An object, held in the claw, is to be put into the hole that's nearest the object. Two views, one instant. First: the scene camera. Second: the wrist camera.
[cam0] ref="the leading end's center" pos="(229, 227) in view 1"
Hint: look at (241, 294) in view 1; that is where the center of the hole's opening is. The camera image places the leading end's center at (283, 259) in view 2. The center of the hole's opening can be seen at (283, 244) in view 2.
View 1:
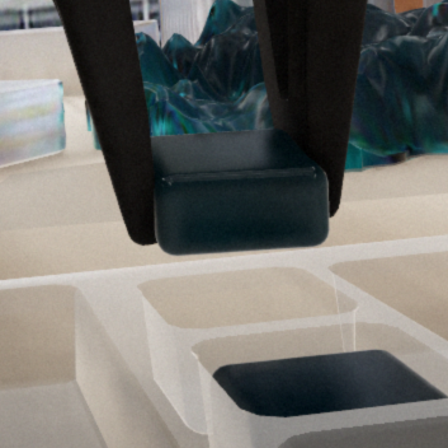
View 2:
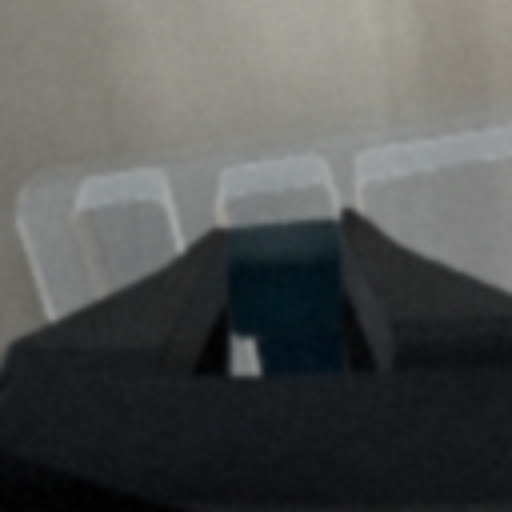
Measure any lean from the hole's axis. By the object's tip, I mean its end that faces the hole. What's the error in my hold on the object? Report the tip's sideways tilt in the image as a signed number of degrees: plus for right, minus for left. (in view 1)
-2.2°
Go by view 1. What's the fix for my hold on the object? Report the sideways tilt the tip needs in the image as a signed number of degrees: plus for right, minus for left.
2.2°
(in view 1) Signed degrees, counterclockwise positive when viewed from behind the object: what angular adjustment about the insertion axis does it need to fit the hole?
+5.8
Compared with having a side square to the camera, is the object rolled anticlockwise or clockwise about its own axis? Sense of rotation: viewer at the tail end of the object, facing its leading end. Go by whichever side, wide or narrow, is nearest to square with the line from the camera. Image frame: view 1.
Anticlockwise
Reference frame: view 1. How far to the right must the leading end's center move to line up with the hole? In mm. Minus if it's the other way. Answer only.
0.8
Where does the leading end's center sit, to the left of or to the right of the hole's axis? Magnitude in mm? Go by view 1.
Left, 0.8 mm
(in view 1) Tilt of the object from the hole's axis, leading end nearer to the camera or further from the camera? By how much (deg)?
Further, 8.4°
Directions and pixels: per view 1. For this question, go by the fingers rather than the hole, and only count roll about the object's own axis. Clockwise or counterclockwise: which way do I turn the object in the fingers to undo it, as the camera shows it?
clockwise
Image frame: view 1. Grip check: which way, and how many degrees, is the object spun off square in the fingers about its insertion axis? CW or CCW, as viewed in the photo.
CCW 1.5°
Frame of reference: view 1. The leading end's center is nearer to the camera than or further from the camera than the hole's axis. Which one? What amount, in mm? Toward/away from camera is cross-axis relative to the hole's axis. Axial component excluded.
Further, 2.2 mm
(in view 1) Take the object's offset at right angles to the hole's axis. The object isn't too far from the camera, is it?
Yes, it is.
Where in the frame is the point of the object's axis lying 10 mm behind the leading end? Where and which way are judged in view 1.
(226, 149)
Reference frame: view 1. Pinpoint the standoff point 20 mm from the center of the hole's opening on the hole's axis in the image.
(229, 132)
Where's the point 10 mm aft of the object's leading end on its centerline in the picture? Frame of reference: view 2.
(287, 300)
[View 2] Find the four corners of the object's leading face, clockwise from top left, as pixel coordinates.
(220, 222), (339, 211), (342, 293), (230, 303)
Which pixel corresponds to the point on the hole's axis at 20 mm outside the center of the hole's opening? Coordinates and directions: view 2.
(290, 311)
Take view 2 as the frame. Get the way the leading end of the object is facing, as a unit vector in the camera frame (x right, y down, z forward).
[-0.12, -0.59, 0.80]
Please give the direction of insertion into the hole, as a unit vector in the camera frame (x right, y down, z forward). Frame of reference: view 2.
[-0.11, -0.46, 0.88]
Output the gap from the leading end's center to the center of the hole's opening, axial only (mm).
7.9 mm
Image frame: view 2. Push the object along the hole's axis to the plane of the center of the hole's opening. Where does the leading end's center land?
(280, 233)
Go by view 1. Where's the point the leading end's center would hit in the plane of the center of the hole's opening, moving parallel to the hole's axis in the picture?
(234, 290)
